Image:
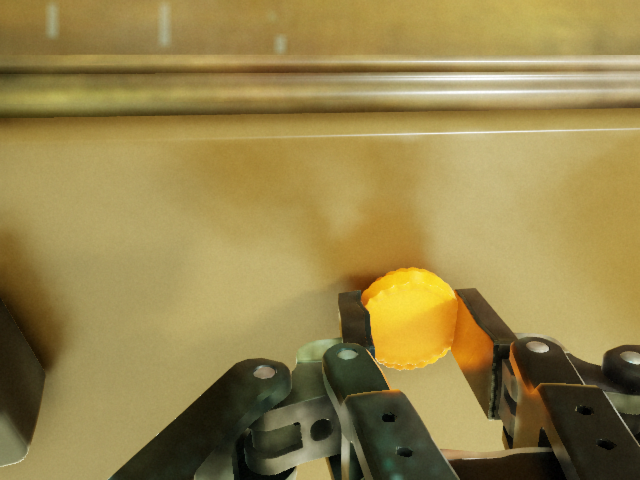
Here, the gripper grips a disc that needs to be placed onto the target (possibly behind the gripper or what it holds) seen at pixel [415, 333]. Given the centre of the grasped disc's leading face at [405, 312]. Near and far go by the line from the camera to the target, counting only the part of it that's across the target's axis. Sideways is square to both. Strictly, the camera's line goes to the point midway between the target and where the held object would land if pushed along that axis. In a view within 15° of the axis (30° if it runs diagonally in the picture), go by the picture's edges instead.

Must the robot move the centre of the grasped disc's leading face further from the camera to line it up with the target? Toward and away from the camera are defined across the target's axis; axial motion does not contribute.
yes
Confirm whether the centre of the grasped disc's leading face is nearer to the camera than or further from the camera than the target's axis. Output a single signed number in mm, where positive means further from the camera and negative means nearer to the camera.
-12
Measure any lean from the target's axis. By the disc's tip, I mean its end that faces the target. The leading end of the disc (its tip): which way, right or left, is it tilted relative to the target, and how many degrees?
Right, 7.3°
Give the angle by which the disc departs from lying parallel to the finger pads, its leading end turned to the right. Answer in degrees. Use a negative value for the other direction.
-0.1
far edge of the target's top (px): [431, 365]
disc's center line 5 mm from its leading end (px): [408, 323]
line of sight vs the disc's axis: 40.0°
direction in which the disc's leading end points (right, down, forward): [-0.03, -0.51, 0.86]
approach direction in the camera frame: [-0.16, -0.48, 0.86]
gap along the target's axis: 3 mm
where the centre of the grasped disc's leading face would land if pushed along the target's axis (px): [403, 307]
